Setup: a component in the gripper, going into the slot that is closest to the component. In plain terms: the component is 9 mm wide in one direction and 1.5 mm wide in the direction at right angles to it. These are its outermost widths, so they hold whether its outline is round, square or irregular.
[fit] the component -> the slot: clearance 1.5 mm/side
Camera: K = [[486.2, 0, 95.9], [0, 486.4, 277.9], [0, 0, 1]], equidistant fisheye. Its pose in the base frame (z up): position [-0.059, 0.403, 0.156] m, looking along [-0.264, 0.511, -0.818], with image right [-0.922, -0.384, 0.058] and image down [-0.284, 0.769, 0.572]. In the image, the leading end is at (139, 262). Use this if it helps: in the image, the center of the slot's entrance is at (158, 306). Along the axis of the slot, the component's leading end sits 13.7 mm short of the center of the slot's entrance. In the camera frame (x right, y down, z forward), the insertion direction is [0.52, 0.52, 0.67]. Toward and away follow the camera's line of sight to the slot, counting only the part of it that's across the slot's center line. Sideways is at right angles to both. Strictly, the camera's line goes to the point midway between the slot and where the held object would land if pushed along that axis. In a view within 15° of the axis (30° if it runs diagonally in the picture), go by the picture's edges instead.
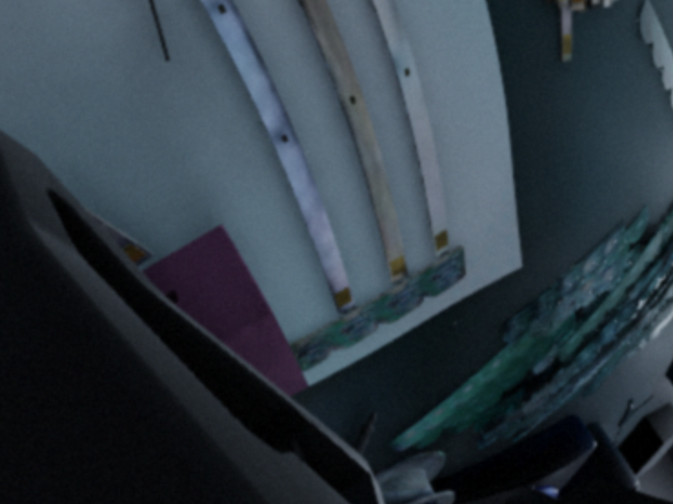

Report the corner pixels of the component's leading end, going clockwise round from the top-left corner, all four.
(124, 270), (151, 251), (153, 255), (127, 274)
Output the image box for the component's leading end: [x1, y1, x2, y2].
[124, 251, 153, 274]
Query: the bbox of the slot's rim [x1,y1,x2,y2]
[138, 289, 179, 322]
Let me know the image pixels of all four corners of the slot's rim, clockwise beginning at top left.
(138, 310), (174, 289), (179, 301), (142, 322)
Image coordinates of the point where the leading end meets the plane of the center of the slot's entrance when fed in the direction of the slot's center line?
(161, 288)
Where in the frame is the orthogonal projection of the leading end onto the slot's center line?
(136, 280)
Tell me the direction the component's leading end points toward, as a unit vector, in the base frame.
[-0.73, 0.41, -0.54]
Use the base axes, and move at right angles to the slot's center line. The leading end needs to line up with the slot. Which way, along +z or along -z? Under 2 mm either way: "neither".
+z
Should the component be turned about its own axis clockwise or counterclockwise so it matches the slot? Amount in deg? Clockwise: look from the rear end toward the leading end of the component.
3° clockwise
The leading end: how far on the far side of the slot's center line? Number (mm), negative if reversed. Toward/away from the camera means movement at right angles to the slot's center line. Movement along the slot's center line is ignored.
4.4
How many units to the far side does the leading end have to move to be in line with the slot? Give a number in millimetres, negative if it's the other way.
-4.4
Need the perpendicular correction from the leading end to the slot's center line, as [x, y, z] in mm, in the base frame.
[0.4, 2.7, 5.1]
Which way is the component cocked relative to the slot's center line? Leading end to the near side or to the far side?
Far side
